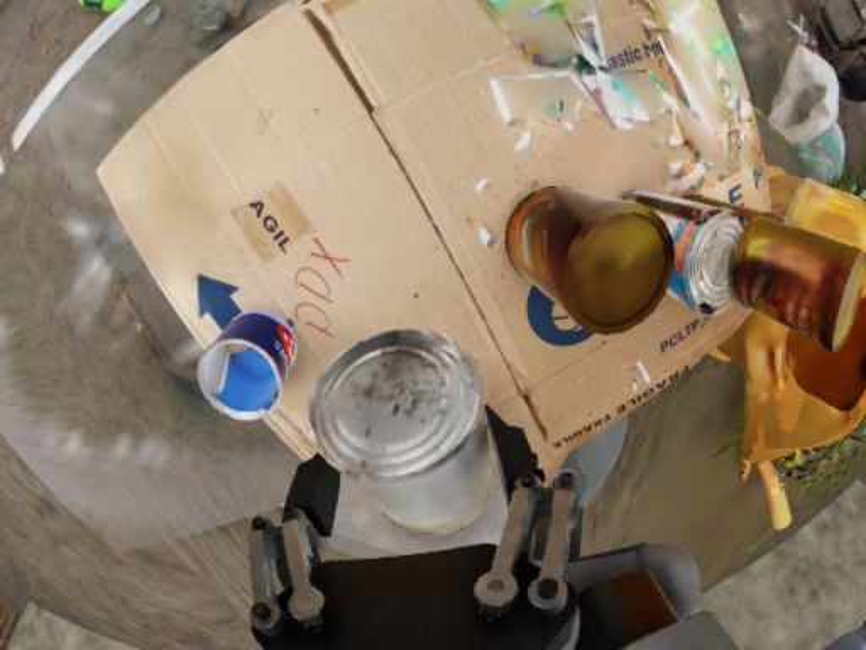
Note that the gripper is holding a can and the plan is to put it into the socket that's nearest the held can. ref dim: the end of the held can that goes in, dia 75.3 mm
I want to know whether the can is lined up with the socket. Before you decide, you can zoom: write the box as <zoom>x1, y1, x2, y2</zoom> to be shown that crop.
<zoom>310, 300, 620, 610</zoom>
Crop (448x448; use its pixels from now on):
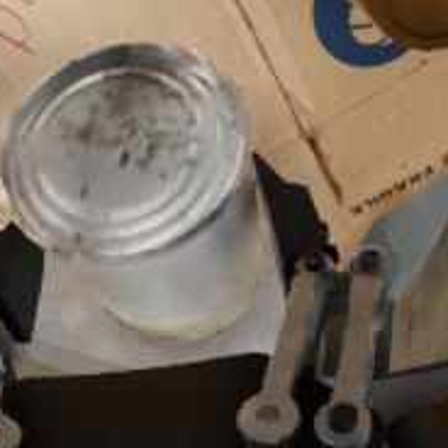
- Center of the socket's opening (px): (173, 268)
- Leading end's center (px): (177, 258)
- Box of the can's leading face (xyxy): [91, 182, 266, 341]
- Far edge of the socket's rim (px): (188, 202)
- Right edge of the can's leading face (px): (265, 268)
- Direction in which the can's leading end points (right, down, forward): [0.16, 0.68, 0.71]
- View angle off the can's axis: 22°
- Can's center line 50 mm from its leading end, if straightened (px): (189, 198)
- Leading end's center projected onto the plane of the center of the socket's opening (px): (171, 284)
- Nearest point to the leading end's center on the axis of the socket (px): (179, 241)
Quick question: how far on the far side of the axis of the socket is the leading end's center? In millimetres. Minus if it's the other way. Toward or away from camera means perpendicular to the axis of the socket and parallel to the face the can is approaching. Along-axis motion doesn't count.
-8
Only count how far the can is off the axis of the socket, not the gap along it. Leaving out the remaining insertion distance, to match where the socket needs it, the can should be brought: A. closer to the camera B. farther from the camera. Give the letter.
B
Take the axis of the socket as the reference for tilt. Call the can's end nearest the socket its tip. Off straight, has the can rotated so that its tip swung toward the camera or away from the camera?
Away from the camera
